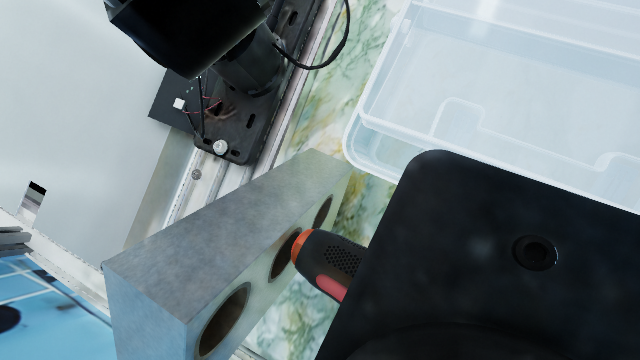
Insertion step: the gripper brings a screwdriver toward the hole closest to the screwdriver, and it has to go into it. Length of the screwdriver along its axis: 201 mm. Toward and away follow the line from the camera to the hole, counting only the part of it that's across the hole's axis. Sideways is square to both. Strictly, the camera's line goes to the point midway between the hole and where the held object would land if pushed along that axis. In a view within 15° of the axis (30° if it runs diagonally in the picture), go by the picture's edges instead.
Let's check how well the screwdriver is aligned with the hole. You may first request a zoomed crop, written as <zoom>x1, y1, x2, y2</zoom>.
<zoom>240, 160, 370, 290</zoom>
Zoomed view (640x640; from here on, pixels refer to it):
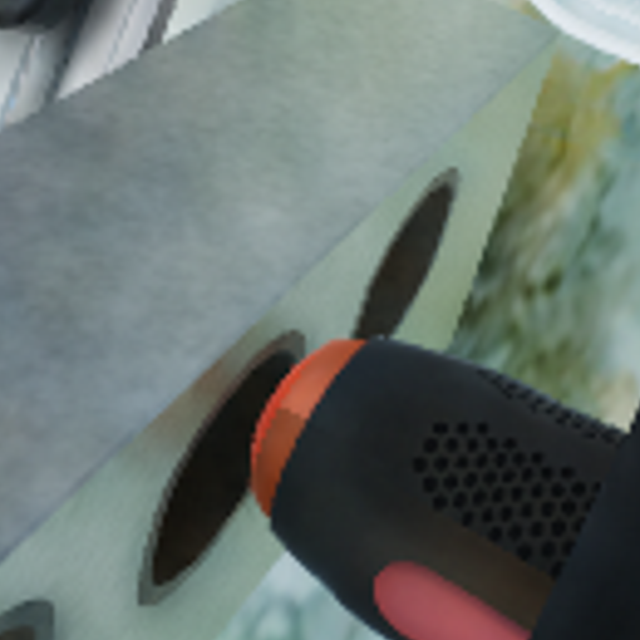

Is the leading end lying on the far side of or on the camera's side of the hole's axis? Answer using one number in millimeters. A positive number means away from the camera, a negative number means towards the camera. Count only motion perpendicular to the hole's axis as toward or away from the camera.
-13.9

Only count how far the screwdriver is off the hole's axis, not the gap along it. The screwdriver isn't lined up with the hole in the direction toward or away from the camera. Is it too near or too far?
Too near

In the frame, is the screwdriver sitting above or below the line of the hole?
Above

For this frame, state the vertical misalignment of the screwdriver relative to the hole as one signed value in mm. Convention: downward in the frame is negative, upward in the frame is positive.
+8.4 mm

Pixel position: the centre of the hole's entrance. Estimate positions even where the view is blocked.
(226, 465)

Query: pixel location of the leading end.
(277, 404)

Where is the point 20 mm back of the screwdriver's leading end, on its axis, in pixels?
(439, 497)

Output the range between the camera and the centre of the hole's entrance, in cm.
16.8 cm

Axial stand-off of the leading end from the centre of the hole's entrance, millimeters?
5.4 mm

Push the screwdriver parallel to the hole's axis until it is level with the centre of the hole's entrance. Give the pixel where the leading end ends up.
(235, 381)

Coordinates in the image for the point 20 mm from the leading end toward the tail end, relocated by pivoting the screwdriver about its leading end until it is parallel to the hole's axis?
(441, 495)
